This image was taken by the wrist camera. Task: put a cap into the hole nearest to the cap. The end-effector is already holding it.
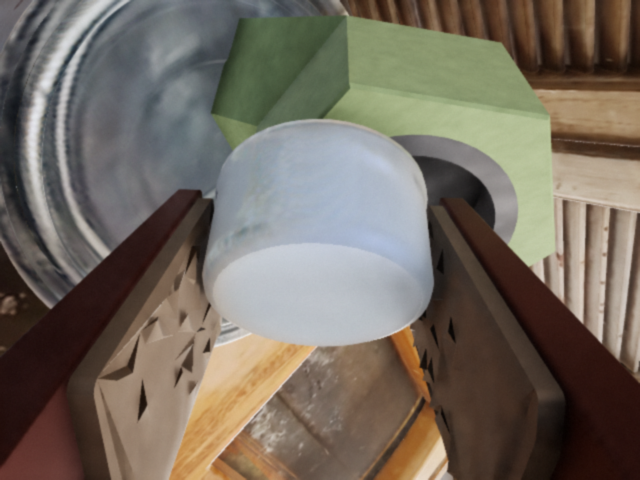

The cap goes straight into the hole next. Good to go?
No. Tilt the cap's rear end 9 degrees closer to the camera, pivoting on its leading end. Shift the cap 12.9 mm right and 14.1 mm farther from the camera. Then guide it straight in.
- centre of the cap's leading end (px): (321, 202)
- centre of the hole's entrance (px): (401, 231)
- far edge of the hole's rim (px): (400, 289)
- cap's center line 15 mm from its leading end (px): (317, 287)
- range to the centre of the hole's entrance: 8.4 cm
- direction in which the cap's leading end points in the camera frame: [0.03, -0.80, 0.60]
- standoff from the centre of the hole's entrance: 7.2 mm
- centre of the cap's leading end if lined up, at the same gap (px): (405, 260)
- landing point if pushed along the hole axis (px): (322, 174)
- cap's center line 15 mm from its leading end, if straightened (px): (317, 276)
